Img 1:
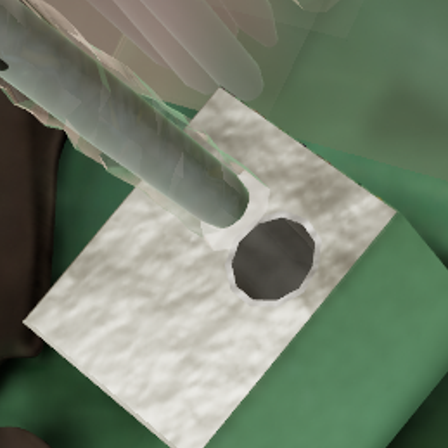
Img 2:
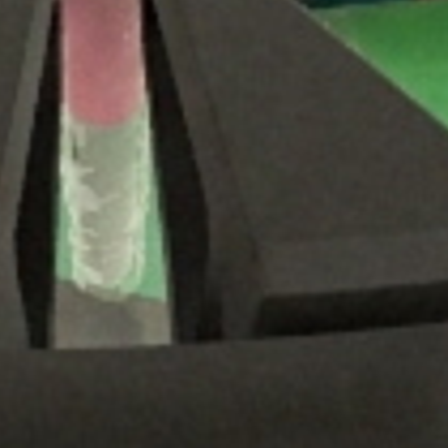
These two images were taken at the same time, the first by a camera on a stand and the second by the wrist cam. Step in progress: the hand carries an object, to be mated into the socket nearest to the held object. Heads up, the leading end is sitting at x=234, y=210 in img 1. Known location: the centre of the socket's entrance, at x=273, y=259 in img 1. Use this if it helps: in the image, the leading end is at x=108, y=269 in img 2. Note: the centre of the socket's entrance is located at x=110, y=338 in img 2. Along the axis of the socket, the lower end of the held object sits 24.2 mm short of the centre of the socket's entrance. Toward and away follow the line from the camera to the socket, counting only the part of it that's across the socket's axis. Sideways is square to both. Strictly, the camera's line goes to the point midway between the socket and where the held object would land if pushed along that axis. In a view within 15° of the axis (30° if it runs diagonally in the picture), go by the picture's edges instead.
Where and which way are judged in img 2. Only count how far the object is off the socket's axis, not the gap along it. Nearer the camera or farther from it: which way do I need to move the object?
Nearer the camera.
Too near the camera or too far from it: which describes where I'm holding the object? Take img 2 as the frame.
Too far from it.
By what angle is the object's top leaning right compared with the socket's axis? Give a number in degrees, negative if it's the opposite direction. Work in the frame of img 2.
-0.2
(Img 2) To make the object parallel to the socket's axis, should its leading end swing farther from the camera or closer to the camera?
closer
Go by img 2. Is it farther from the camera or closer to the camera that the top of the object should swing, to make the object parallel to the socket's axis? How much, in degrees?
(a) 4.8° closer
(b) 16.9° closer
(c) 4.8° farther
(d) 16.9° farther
d
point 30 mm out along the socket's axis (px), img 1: x=207, y=193
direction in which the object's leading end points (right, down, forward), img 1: [0.57, 0.43, 0.70]
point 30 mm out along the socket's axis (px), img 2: x=109, y=264
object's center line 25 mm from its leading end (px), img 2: x=107, y=226
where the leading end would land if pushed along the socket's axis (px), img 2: x=109, y=329
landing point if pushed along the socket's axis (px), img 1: x=286, y=262
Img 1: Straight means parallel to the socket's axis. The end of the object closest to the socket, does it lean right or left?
It leans right.
